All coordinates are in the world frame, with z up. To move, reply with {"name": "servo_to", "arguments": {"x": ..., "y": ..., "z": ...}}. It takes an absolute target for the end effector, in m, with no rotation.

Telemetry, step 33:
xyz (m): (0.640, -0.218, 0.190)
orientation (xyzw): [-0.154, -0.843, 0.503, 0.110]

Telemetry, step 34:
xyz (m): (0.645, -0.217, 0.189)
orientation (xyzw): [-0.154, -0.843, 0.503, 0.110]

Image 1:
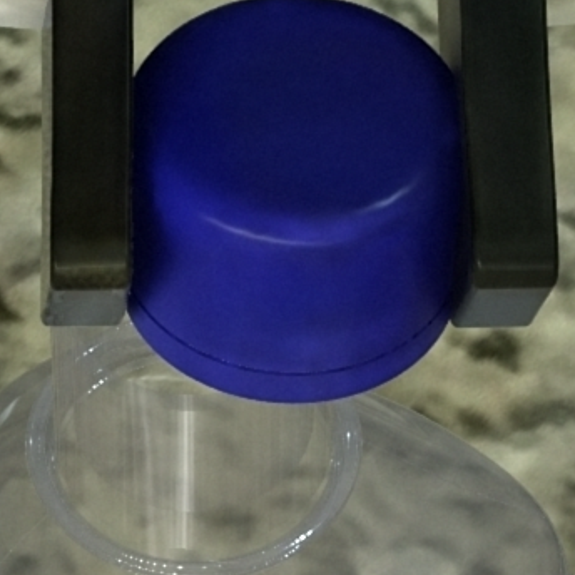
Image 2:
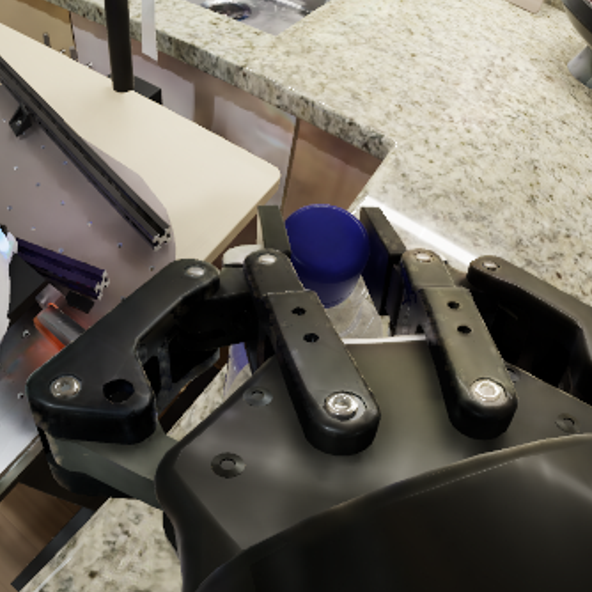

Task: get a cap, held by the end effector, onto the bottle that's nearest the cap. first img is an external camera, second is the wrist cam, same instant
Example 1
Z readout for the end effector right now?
0.189 m
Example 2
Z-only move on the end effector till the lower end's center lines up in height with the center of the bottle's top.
{"name": "servo_to", "arguments": {"x": 0.645, "y": -0.217, "z": 0.186}}
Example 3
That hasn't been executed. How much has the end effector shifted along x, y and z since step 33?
(0.005, 0.001, -0.001)
